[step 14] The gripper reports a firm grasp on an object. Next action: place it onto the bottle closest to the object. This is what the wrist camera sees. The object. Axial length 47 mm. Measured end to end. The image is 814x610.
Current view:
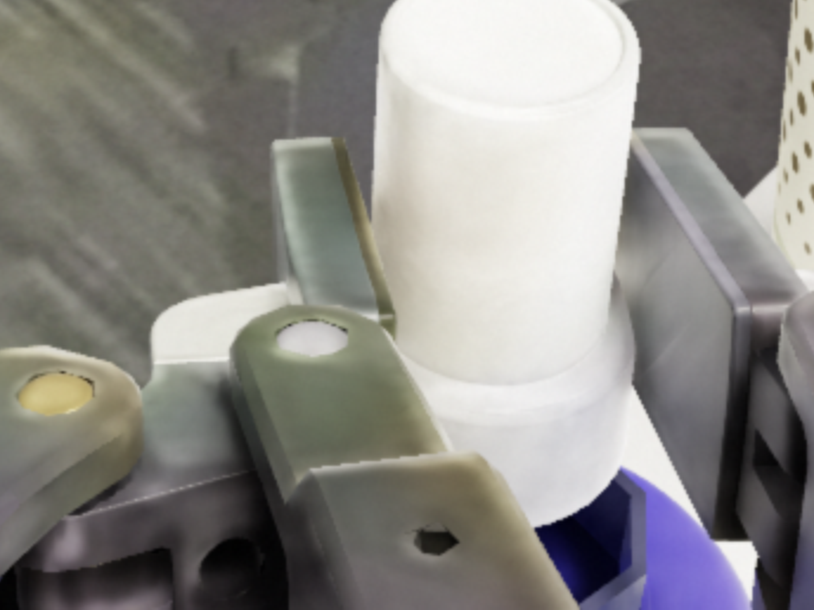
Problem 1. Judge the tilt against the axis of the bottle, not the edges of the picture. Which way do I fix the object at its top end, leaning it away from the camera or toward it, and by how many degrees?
Toward the camera, 5°
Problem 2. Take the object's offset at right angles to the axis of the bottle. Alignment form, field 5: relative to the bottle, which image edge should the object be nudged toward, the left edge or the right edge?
Right edge
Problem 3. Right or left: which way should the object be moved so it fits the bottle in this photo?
right
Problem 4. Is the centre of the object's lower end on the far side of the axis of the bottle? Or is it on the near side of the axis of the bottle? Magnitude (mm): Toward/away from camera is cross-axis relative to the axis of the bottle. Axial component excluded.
far side, 7.9 mm
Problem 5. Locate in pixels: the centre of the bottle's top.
(530, 518)
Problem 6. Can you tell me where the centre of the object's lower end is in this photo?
(476, 416)
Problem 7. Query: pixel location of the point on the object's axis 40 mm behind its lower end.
(504, 99)
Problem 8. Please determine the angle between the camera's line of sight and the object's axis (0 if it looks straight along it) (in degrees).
42 degrees
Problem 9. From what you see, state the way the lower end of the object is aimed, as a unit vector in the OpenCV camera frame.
[0.04, 0.80, 0.59]
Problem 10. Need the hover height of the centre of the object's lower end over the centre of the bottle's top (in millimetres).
4.3 mm
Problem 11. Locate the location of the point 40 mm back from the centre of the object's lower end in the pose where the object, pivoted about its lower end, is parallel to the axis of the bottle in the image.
(498, 126)
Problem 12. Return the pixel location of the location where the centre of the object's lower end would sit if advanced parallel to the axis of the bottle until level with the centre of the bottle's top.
(474, 442)
